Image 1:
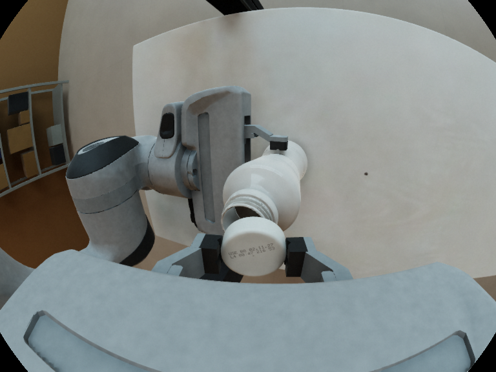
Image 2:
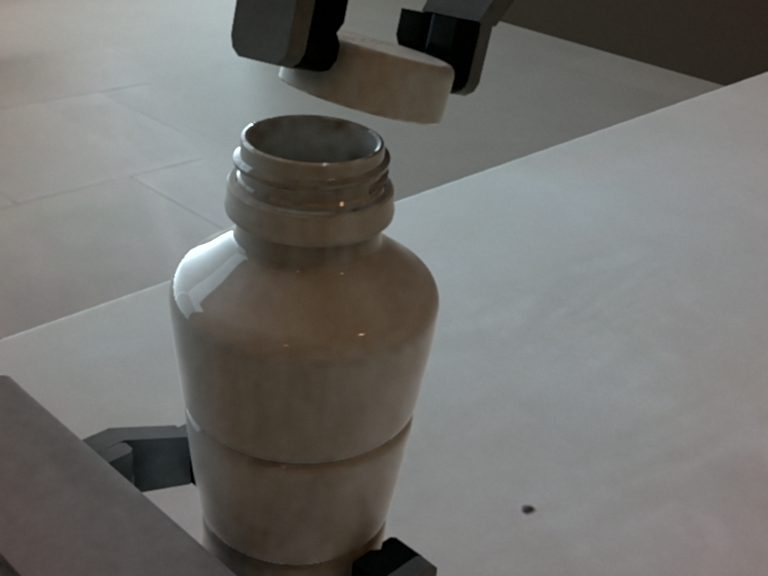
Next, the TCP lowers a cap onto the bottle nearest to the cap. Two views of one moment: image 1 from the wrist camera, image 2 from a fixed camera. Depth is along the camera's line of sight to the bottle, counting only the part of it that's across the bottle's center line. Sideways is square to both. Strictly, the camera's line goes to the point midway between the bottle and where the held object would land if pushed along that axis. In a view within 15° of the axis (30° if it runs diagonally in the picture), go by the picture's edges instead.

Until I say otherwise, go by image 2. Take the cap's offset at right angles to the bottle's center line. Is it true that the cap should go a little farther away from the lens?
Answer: No

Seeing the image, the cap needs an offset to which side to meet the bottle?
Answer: The left

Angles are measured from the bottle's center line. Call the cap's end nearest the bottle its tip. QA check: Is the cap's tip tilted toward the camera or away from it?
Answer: The tip is tilted 10° toward the camera.

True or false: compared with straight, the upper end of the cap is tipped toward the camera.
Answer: False

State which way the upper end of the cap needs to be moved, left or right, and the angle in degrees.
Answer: Left, 12 degrees

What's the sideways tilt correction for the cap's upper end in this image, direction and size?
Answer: Left, 12°
